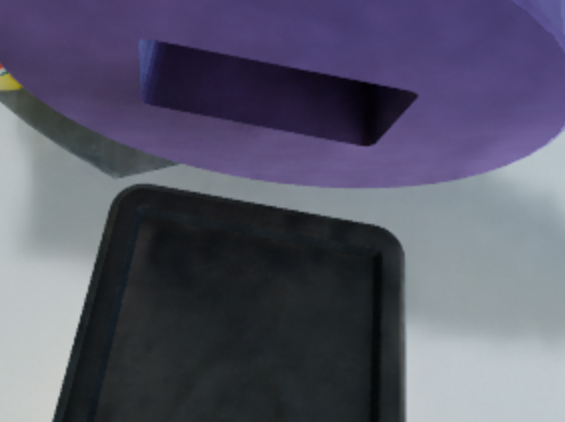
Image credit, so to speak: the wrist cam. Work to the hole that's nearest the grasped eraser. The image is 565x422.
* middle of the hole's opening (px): (268, 98)
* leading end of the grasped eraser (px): (251, 230)
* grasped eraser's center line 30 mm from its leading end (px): (227, 411)
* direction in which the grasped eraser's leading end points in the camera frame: [0.13, -0.80, 0.59]
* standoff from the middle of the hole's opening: 24.7 mm
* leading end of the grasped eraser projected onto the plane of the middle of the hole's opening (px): (270, 109)

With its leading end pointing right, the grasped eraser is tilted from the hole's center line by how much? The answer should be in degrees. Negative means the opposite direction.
-0.9

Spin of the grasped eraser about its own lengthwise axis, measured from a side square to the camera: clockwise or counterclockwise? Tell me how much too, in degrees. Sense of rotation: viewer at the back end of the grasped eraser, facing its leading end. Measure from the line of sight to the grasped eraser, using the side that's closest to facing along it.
clockwise, 5.9 degrees

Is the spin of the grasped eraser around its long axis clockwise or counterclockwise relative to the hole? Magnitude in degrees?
0.0 degrees

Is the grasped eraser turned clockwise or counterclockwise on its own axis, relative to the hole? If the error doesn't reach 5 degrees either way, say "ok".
ok

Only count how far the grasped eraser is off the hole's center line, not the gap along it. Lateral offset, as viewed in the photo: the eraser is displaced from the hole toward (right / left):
Right

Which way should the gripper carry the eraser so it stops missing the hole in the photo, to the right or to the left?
It should carry it to the left.

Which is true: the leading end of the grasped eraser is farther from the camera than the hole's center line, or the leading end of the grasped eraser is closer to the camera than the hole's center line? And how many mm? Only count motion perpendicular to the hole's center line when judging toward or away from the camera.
farther, 5.0 mm

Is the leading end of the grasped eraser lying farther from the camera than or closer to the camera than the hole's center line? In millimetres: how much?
farther, 5.0 mm

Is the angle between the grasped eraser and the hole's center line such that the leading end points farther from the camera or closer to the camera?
farther
